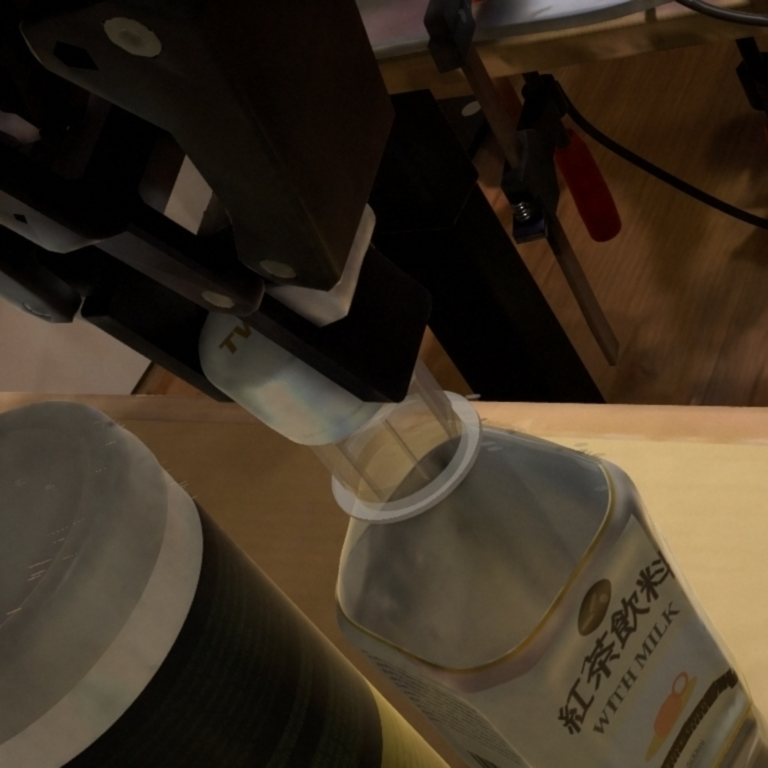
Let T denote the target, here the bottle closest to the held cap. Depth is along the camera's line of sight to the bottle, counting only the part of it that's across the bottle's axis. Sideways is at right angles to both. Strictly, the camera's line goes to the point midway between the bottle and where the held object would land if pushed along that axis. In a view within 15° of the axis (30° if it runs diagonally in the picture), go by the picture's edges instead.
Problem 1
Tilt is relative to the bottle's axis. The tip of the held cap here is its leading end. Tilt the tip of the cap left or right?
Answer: Left

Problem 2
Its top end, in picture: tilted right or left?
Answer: left

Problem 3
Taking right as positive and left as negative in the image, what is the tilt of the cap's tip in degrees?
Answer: 13°

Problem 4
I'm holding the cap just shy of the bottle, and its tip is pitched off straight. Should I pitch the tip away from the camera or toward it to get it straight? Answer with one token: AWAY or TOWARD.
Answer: TOWARD

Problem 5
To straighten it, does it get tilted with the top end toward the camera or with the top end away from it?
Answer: Top away

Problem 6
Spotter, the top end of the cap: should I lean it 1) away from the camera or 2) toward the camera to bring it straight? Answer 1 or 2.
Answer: 1
